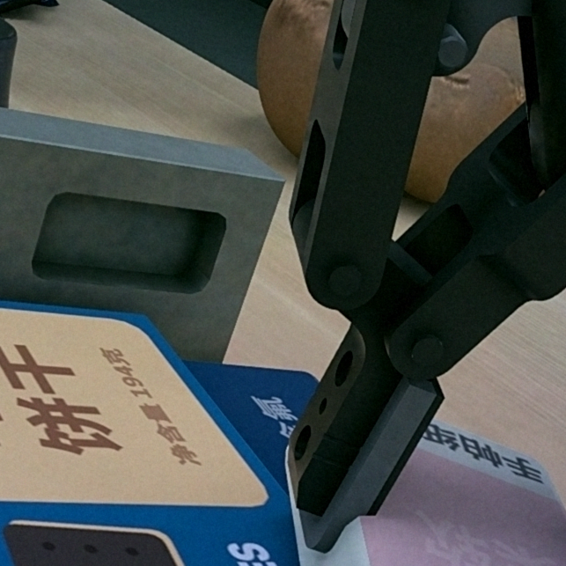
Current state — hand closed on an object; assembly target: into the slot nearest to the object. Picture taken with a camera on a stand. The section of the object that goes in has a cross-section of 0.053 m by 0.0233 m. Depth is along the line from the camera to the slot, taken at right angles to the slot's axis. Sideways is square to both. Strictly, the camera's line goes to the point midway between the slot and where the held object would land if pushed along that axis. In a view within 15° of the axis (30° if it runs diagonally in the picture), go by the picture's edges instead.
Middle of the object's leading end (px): (413, 453)
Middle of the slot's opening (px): (132, 245)
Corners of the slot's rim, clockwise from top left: (52, 189), (231, 214), (204, 295), (25, 277)
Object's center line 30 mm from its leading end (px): (436, 549)
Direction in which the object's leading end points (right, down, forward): [-0.03, -0.46, 0.89]
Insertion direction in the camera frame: [-0.47, -0.41, 0.79]
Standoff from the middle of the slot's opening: 110.9 mm
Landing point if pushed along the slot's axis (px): (179, 234)

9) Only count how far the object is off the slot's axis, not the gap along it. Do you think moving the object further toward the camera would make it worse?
No

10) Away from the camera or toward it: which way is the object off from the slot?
away

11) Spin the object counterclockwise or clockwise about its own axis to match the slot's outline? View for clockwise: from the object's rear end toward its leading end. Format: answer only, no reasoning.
Counterclockwise

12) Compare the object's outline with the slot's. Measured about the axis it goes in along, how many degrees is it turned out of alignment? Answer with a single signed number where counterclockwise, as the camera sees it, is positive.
-5 degrees

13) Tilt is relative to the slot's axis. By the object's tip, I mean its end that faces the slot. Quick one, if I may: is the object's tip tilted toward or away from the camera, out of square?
Away

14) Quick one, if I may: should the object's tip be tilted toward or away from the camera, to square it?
Toward

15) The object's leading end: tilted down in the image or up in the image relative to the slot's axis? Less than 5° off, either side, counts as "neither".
Up

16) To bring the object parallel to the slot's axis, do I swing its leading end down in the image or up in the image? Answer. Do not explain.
Down
